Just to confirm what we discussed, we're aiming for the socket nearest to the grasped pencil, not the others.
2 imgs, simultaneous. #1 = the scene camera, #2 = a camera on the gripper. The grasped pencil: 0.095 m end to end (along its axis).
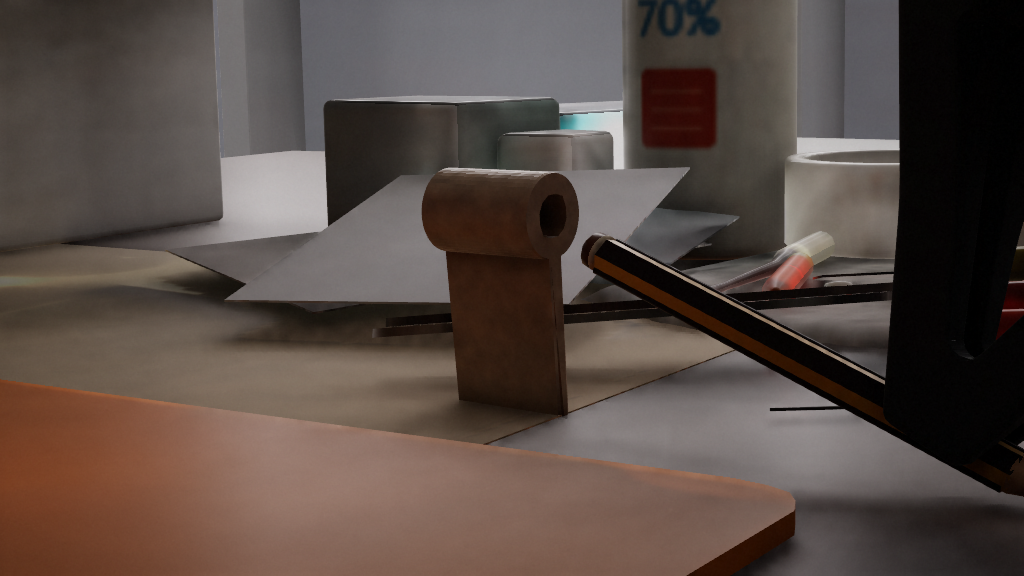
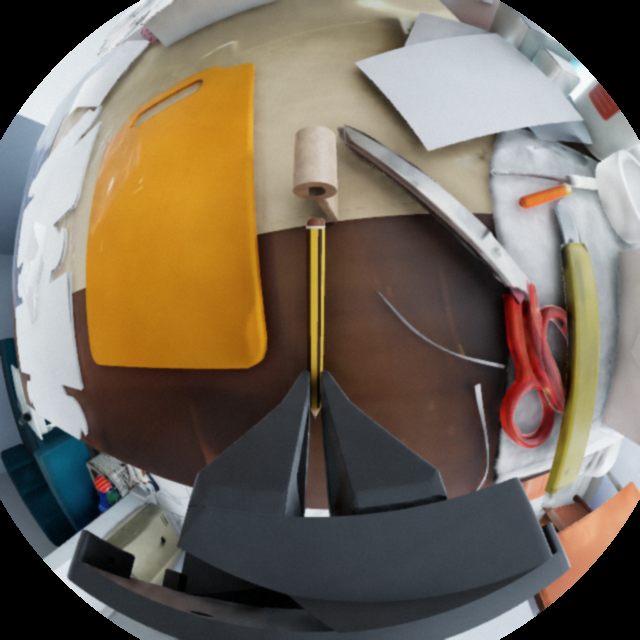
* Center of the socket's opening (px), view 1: [553, 216]
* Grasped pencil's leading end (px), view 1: [589, 247]
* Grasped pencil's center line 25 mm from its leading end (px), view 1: [698, 305]
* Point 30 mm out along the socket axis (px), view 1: [696, 225]
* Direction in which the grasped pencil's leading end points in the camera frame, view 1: [-0.70, -0.40, 0.60]
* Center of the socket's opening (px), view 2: [314, 191]
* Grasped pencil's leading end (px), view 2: [315, 217]
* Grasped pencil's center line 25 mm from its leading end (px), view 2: [315, 284]
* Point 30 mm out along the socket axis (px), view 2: [314, 274]
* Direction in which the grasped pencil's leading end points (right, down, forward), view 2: [0.01, -0.92, -0.39]
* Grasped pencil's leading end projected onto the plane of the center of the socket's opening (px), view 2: [315, 197]
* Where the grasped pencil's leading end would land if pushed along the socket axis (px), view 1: [551, 244]
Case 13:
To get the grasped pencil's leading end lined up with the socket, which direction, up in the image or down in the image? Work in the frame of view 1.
Up
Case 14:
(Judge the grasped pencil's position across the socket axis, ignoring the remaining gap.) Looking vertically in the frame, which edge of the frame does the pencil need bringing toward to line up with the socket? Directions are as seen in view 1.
The top edge
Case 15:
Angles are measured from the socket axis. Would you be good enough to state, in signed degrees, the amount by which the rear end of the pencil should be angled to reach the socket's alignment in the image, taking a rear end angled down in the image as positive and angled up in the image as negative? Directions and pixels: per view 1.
-19°
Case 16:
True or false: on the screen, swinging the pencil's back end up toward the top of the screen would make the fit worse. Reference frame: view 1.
False
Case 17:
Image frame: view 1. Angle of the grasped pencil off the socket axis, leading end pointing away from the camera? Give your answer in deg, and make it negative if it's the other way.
1
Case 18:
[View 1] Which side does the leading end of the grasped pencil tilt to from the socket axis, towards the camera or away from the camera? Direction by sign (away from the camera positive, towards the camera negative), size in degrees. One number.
1
